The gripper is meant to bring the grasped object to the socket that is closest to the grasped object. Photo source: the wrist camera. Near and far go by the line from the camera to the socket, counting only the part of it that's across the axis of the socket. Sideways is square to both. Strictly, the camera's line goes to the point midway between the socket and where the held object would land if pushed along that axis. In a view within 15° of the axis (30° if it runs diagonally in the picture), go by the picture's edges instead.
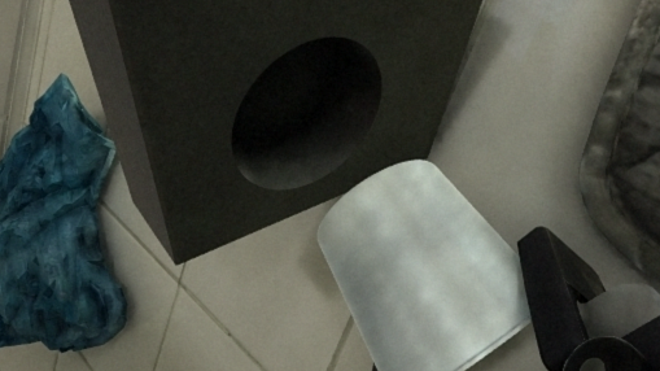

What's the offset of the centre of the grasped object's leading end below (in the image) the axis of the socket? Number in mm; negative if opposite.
4

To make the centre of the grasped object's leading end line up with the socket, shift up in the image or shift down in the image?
Up

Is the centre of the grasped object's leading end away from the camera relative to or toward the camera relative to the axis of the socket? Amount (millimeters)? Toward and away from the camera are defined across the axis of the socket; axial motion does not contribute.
Away, 19 mm

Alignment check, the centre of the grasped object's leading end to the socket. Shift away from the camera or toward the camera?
Toward

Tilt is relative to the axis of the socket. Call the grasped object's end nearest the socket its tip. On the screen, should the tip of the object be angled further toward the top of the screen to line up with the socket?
No

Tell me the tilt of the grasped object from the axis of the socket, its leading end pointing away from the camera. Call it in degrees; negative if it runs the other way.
-5

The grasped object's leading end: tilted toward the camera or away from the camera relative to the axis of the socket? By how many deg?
Toward, 5°
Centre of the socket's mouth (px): [315, 121]
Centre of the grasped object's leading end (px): [377, 203]
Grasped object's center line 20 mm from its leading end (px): [418, 265]
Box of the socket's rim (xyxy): [231, 36, 381, 189]
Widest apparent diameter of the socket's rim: 176 px
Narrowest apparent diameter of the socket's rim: 120 px
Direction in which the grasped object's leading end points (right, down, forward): [-0.55, -0.78, 0.30]
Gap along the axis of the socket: 17 mm
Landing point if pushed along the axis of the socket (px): [337, 164]
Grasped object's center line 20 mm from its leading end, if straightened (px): [429, 254]
